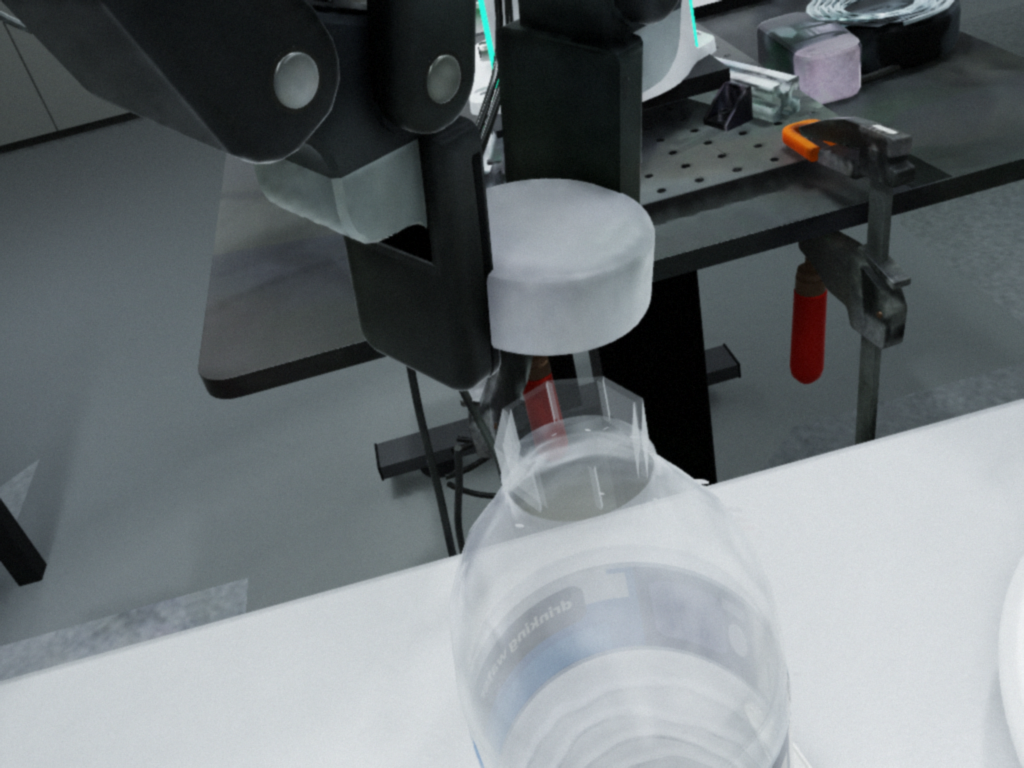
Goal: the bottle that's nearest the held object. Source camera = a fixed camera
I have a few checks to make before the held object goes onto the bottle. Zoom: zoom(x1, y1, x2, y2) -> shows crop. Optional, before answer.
zoom(340, 60, 750, 470)
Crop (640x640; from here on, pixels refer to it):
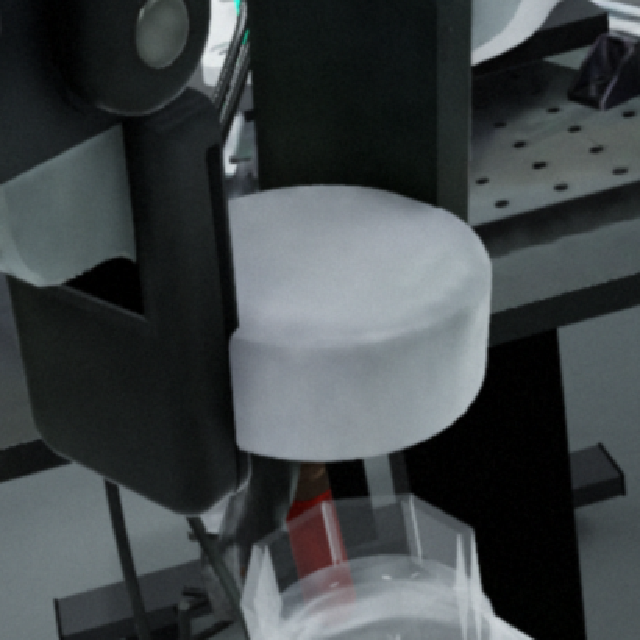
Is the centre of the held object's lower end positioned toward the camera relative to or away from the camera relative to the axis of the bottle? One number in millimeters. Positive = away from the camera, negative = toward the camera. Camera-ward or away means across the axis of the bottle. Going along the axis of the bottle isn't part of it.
2.7
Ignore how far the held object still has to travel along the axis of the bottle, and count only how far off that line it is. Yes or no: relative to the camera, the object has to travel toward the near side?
Yes
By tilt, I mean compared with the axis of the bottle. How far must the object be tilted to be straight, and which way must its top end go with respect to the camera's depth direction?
3 degrees, top end away from the camera
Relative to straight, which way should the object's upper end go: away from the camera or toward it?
Its upper end should go away from the camera.
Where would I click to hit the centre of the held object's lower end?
(323, 371)
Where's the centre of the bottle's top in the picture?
(355, 566)
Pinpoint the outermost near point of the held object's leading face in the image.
(342, 466)
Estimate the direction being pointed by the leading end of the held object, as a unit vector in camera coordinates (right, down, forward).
[0.03, 0.78, 0.62]
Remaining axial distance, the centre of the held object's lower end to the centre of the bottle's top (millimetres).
21.1 mm
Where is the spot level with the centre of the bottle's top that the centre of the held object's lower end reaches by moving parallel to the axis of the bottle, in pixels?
(359, 548)
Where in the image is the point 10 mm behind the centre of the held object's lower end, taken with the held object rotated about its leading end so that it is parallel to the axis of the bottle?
(303, 275)
